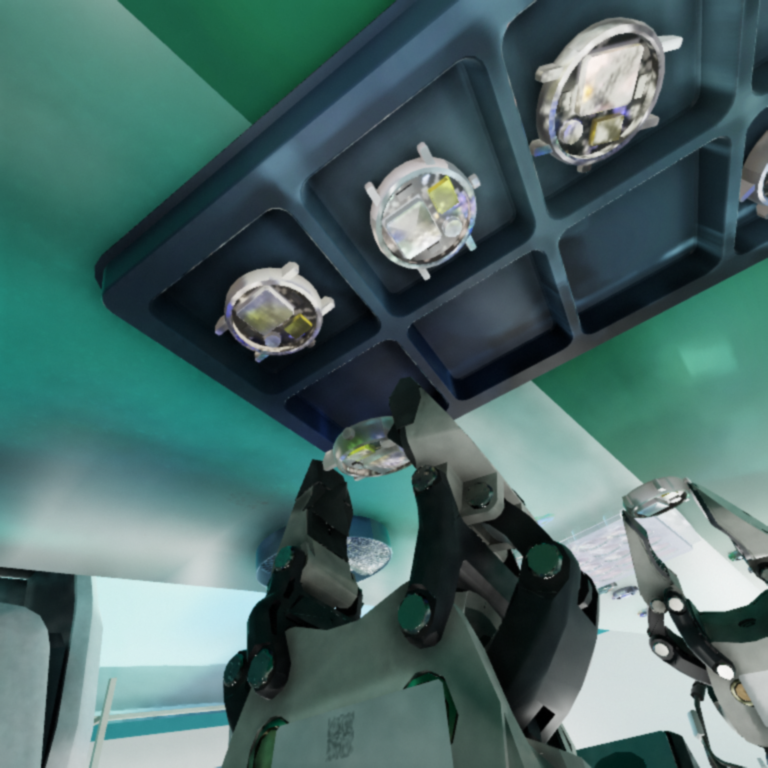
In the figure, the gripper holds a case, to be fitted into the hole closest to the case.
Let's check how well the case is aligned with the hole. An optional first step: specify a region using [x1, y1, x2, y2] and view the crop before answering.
[180, 230, 480, 530]
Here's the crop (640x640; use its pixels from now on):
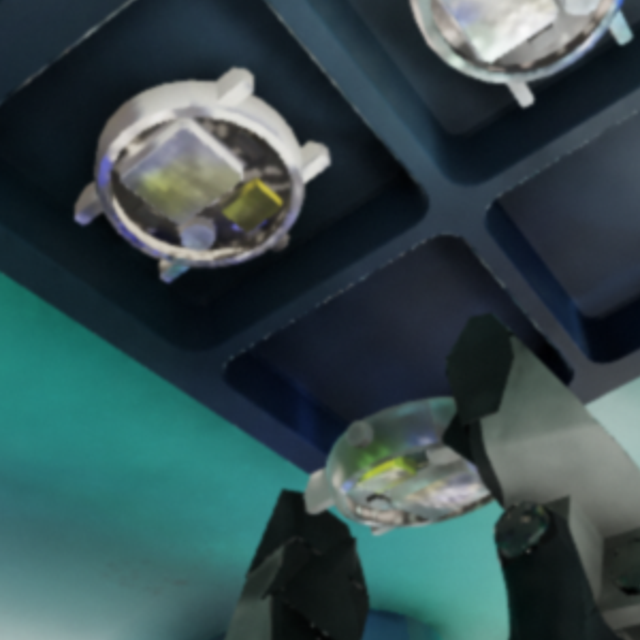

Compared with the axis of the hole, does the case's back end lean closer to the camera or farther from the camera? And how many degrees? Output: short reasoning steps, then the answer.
If it were straight, the case would be seen about 54° from end-on
It's seen about 63° from end-on
Its back end leans 63 - 54 = 9° farther from the camera, so its leading end points closer to the camera
So: Farther, 9°

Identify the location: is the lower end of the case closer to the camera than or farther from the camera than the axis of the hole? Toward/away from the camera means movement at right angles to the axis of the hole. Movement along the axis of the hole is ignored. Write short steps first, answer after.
Leading end at [420, 442], hole at [408, 375]
Gap along the axis ≈ 30.0 mm
Pushed straight in, it lands at [395, 332]
Its miss has a component of 45.1 px closer to the camera
Scale that way ≈ 2.97 px/mm
Offset = 45.1 / 2.97 = 15.2 mm
So: Closer
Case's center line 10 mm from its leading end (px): [430, 489]
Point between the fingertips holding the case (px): [430, 451]
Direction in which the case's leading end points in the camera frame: [-0.20, -0.80, 0.56]
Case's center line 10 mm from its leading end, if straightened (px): [430, 485]
